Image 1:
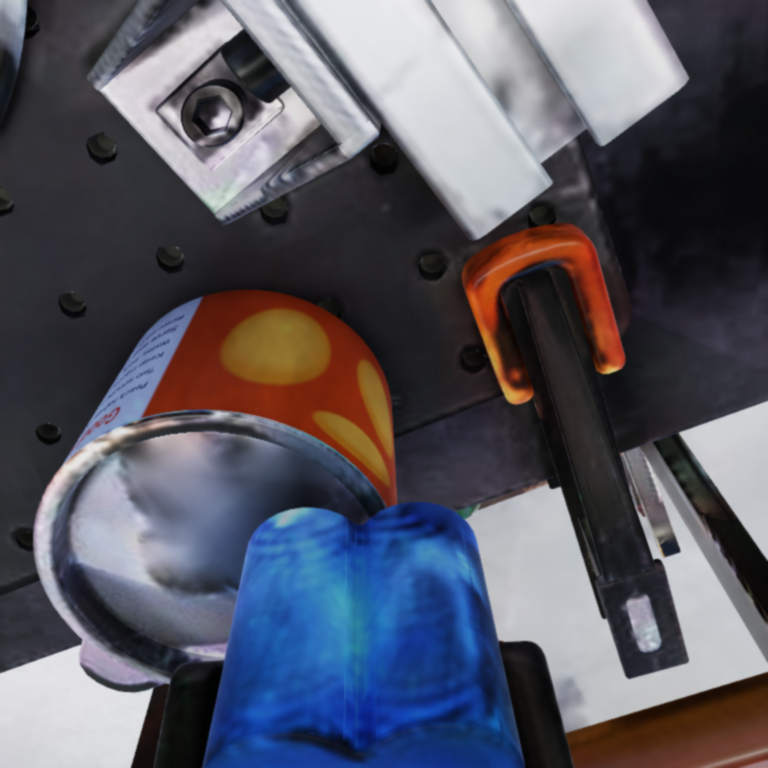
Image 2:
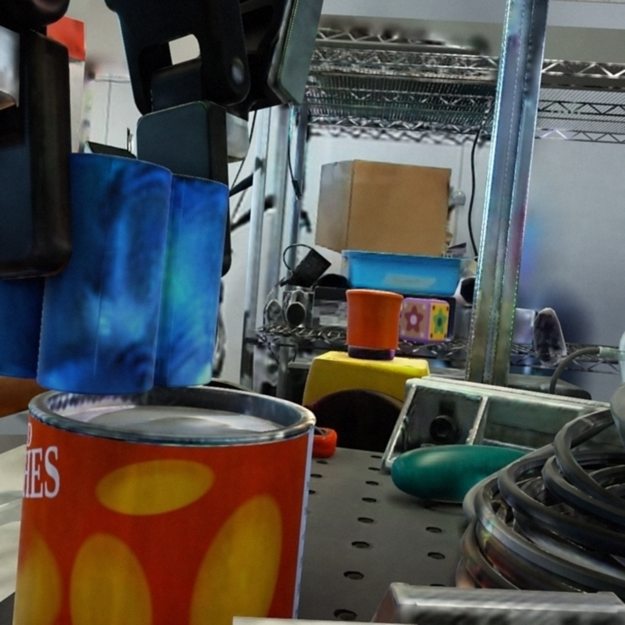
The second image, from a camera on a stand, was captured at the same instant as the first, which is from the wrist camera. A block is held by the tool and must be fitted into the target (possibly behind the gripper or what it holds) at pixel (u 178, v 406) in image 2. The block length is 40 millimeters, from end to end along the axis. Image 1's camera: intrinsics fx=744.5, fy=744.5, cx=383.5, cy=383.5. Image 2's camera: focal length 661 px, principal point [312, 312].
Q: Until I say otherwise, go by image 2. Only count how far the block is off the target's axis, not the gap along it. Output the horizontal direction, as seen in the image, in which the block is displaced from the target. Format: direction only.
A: left
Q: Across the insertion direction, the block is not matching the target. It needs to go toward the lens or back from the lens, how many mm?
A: Back from the lens, 20 mm.
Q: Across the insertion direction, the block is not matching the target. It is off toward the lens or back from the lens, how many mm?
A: Toward the lens, 20 mm.
